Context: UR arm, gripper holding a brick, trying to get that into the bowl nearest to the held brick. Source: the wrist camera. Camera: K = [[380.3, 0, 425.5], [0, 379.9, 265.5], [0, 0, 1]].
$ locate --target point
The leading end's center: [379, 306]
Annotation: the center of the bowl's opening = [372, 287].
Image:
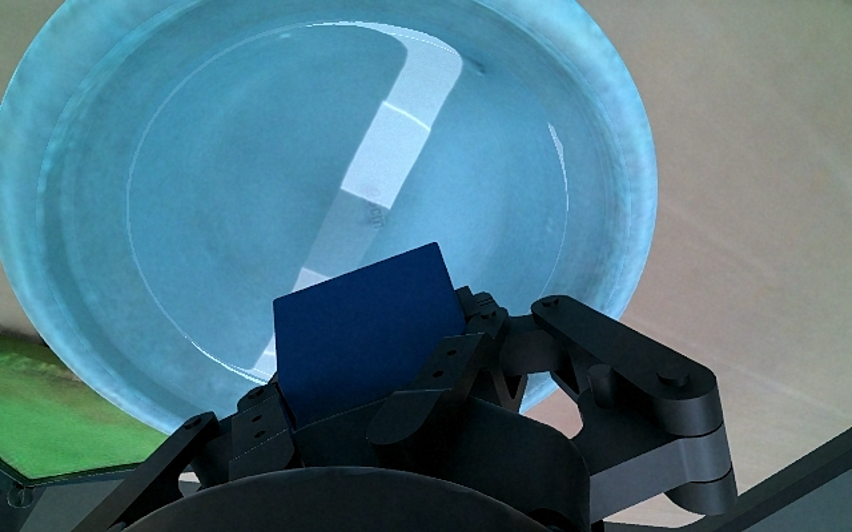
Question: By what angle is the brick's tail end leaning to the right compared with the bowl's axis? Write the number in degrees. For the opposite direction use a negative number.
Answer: 6

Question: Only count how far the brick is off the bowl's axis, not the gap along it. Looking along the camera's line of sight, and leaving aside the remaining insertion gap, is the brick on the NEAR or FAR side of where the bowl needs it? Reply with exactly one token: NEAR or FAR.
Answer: NEAR

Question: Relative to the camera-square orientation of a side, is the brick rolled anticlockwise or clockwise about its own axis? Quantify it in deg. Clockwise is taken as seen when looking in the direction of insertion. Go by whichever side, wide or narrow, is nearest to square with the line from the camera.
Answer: anticlockwise, 12°

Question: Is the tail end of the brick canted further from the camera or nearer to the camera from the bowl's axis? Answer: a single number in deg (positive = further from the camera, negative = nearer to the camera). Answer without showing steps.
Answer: 23

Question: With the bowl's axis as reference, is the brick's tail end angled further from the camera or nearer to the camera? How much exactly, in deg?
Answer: further, 23°

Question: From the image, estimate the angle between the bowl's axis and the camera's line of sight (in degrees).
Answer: 37°

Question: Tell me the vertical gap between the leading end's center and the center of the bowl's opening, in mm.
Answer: 16.3 mm

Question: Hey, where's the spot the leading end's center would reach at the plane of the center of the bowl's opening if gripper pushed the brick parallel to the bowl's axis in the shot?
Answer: [376, 283]
